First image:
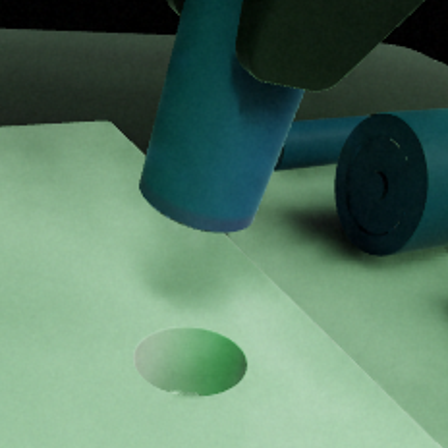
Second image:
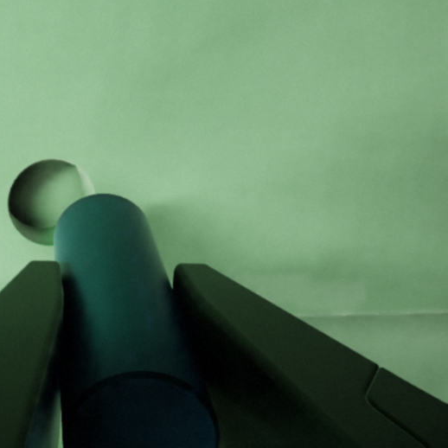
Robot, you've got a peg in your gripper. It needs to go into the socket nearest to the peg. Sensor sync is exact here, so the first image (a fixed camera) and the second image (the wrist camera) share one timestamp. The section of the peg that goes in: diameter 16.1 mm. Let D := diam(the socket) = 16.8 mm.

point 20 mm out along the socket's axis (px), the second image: [69, 228]
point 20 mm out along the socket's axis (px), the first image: [202, 236]
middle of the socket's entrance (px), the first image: [190, 358]
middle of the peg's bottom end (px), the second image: [102, 237]
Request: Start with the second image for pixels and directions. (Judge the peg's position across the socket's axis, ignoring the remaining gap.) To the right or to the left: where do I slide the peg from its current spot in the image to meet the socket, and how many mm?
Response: To the left, 5 mm
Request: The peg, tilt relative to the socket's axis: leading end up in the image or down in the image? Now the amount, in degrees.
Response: up, 10.3 degrees
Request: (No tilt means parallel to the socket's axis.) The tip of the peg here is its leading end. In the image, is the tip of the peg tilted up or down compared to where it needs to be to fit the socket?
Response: up
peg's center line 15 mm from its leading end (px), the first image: [233, 89]
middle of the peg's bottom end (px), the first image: [196, 203]
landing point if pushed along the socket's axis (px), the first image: [184, 338]
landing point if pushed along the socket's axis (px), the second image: [77, 208]
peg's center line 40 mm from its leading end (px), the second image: [131, 388]
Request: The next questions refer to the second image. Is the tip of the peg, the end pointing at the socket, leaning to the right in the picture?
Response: Yes
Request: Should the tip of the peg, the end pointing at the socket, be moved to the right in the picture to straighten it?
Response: No
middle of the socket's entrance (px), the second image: [52, 202]
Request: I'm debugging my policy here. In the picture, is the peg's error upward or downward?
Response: Downward
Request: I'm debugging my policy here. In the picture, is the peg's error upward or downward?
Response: Downward
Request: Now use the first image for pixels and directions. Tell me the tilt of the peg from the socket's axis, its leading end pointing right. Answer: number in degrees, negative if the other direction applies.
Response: -12.4
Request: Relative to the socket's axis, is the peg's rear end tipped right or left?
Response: right
